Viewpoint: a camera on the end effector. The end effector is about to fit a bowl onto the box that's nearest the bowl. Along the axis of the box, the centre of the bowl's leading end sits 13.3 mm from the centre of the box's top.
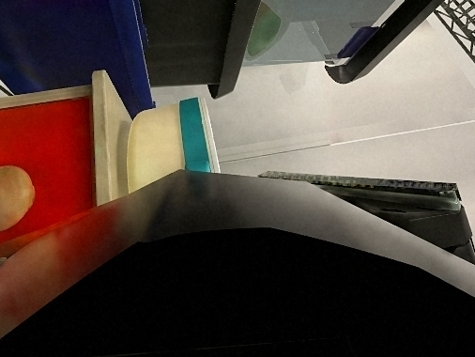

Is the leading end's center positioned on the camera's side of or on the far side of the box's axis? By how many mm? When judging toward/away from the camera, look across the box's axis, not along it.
Hard to tell from this view: probably between 18 mm to the camera's side and 4 mm to the far side. I'd look again from closer, or from another side.
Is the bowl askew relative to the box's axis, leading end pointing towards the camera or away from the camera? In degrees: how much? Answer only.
8° away
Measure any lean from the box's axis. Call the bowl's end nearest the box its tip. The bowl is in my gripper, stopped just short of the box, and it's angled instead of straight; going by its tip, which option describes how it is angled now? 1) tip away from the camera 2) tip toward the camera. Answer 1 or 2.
1
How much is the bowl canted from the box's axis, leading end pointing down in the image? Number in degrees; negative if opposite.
0
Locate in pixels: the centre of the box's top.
(130, 187)
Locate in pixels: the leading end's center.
(146, 182)
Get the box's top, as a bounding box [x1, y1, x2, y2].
[103, 64, 149, 354]
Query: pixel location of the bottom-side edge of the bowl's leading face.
(154, 259)
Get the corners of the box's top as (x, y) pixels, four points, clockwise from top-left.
(103, 64), (134, 124), (149, 273), (119, 354)
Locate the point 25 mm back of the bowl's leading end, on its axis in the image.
(175, 178)
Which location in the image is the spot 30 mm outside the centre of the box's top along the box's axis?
(166, 181)
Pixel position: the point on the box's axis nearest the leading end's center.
(146, 184)
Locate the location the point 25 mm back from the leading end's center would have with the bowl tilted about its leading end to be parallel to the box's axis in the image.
(175, 178)
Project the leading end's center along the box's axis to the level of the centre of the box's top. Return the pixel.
(130, 185)
